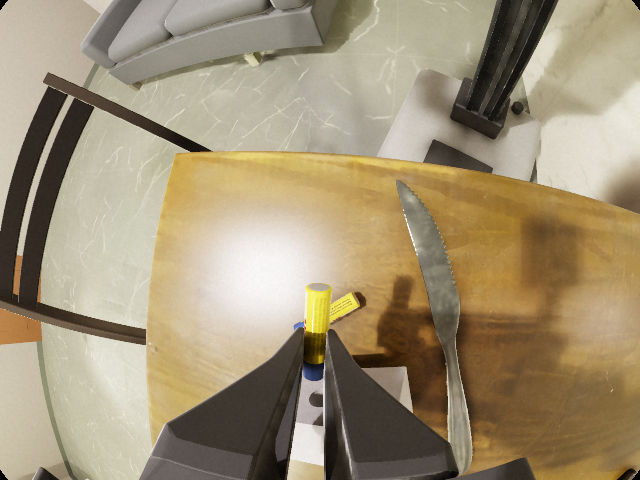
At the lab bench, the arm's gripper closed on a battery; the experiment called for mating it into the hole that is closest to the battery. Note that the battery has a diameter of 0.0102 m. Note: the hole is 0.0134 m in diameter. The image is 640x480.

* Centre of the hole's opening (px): (322, 397)
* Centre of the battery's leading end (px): (313, 376)
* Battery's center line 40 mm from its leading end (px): (318, 296)
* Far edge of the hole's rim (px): (318, 388)
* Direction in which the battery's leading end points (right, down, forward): [-0.05, 0.98, 0.21]
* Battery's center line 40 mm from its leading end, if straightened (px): (284, 300)
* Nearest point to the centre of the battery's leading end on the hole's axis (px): (313, 376)
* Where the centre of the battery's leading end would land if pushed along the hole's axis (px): (322, 397)

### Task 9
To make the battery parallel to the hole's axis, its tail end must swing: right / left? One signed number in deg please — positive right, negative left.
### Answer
-19

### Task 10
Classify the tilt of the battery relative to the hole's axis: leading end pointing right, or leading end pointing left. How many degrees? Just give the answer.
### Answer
Left, 19°
